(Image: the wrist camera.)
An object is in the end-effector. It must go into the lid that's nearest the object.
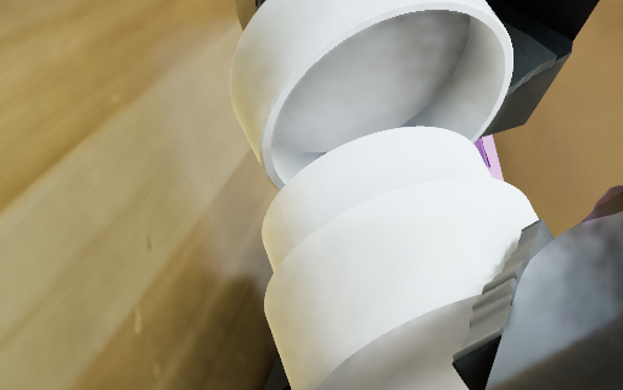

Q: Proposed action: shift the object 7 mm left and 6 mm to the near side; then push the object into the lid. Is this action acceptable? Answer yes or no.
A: No. That move goes the wrong way. Swing the object's back end 5.1° right, pivoting on its leading end. Move the object 7 mm right and 6 mm to the near side. Then slide it straight in.
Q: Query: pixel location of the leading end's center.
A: (375, 206)
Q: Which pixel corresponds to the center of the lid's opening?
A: (392, 115)
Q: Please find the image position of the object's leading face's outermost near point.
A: (336, 148)
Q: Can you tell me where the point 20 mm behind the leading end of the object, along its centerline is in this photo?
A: (435, 343)
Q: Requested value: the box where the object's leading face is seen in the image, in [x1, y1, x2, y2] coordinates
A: [261, 126, 482, 274]
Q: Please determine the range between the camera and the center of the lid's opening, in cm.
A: 11.4 cm
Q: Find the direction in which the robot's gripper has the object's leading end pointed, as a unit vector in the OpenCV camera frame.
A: [-0.37, -0.82, 0.43]
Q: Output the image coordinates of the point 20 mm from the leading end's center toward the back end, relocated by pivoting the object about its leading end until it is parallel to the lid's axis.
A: (448, 336)
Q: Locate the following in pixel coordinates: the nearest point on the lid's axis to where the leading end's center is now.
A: (414, 150)
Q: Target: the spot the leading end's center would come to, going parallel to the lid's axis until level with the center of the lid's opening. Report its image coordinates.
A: (355, 171)
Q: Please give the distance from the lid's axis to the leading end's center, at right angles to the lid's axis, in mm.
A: 10 mm
